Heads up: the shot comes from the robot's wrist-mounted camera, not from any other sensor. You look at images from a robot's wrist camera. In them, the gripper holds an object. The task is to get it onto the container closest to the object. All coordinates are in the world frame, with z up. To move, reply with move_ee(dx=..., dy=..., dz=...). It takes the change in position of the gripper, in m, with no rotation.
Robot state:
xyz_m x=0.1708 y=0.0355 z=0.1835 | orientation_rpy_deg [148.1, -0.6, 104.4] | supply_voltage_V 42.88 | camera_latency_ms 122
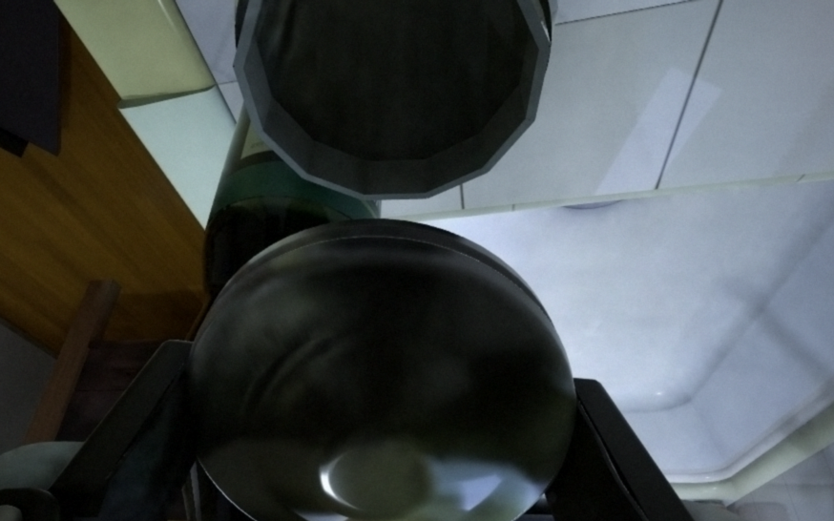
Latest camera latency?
122 ms
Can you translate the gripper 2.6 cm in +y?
move_ee(dx=0.0000, dy=0.0260, dz=0.0000)
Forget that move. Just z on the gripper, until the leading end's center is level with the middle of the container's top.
move_ee(dx=0.0000, dy=0.0000, dz=-0.0513)
